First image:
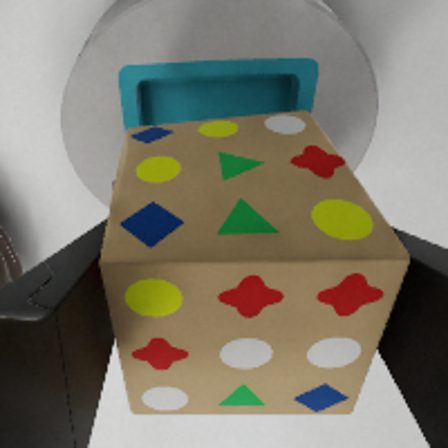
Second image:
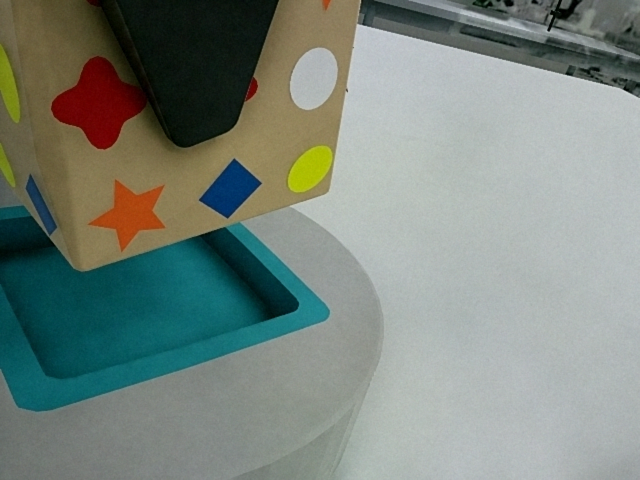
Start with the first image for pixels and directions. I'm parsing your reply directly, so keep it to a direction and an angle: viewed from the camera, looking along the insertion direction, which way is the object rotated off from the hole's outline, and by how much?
counterclockwise 2.8°
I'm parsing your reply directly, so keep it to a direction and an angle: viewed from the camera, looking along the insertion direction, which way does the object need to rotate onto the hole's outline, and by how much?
clockwise 2.8°
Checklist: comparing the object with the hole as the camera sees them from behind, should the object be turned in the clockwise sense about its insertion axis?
Yes
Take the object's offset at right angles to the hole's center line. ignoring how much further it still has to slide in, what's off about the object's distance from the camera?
it's too far
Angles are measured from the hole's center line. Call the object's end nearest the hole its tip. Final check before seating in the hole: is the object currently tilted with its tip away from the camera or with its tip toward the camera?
It is tilted with its tip 6.9° away from the camera.
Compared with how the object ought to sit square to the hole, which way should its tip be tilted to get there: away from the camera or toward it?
Toward it
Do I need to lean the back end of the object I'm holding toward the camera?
No.
